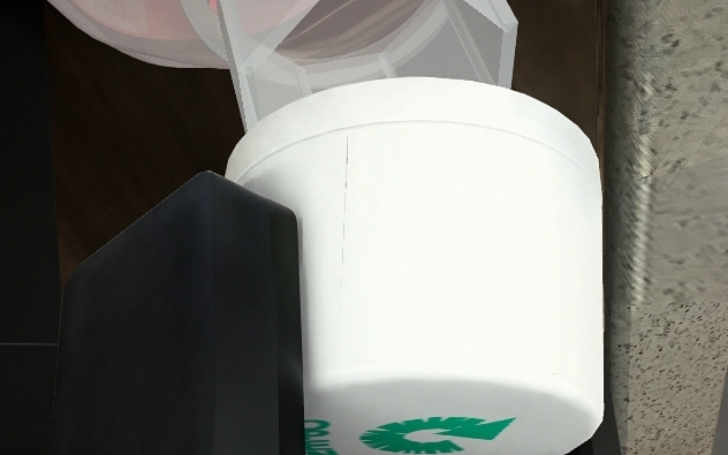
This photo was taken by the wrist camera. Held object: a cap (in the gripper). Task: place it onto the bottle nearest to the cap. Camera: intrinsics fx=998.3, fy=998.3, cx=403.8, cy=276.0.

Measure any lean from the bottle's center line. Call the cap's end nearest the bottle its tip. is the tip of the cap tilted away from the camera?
no
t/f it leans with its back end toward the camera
false
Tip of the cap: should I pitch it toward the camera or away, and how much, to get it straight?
Away, 10°
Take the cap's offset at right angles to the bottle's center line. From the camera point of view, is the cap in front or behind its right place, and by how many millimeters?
Behind, 2.2 mm
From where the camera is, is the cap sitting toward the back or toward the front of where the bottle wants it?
back
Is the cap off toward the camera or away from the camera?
away from the camera
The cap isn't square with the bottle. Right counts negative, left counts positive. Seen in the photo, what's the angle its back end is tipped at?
17°
